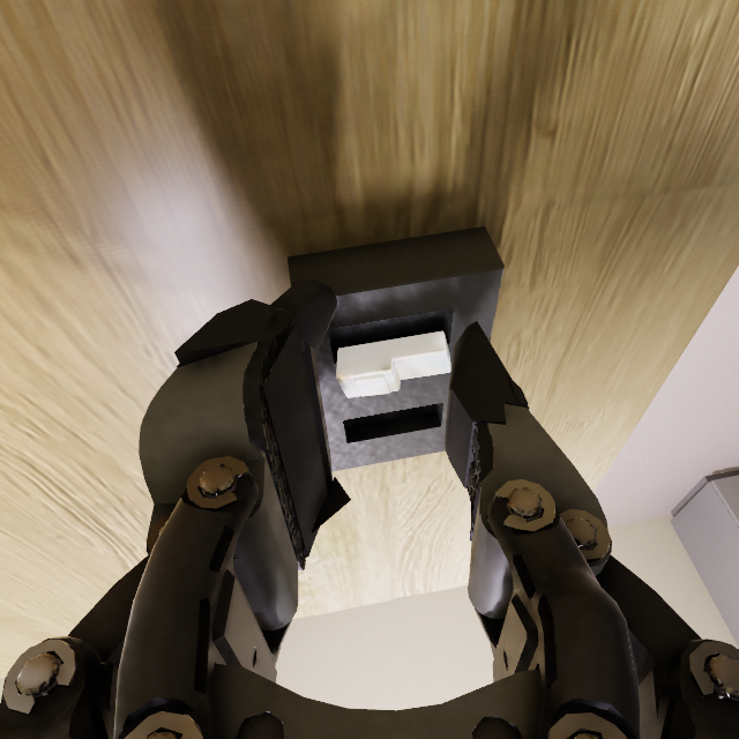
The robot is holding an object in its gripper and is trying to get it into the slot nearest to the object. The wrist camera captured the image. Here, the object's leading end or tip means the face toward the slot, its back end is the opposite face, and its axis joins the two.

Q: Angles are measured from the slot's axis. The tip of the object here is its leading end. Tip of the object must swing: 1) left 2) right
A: 1

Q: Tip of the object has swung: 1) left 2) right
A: 2

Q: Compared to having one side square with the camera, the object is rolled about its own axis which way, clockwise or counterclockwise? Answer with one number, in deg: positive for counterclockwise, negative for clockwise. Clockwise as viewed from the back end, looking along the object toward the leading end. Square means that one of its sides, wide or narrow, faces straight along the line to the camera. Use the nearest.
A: 13

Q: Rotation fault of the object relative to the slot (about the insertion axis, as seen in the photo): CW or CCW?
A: CCW

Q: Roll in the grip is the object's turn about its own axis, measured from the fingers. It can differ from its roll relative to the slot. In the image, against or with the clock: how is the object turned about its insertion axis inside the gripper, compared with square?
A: against the clock

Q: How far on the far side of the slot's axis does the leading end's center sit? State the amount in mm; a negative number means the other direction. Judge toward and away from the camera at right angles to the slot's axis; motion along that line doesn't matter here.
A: 1
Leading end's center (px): (393, 350)
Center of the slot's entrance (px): (391, 337)
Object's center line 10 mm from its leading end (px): (394, 383)
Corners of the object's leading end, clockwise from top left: (337, 347), (443, 329), (449, 353), (348, 369)
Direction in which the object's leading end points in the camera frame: [0.01, -0.79, 0.61]
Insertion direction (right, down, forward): [-0.18, -0.77, 0.61]
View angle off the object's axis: 51°
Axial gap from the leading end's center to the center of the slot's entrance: 4 mm
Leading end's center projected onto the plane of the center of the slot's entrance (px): (390, 339)
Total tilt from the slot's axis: 11°
